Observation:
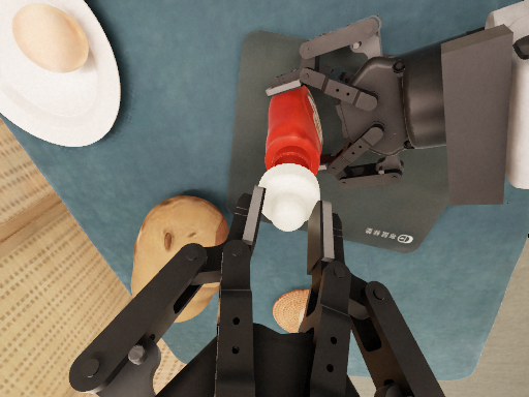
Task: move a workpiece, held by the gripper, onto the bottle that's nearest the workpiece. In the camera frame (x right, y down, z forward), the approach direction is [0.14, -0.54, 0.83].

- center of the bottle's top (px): (290, 171)
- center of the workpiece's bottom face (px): (288, 190)
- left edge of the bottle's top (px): (270, 168)
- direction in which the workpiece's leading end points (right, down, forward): [0.09, -0.57, 0.81]
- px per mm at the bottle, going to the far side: 1.2
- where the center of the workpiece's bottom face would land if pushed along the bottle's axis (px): (290, 171)
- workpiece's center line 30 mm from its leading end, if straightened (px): (285, 218)
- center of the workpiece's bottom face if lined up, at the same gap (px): (288, 190)
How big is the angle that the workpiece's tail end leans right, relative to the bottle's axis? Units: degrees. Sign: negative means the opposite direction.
3
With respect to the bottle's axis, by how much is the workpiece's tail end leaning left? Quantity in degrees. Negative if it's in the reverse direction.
-3
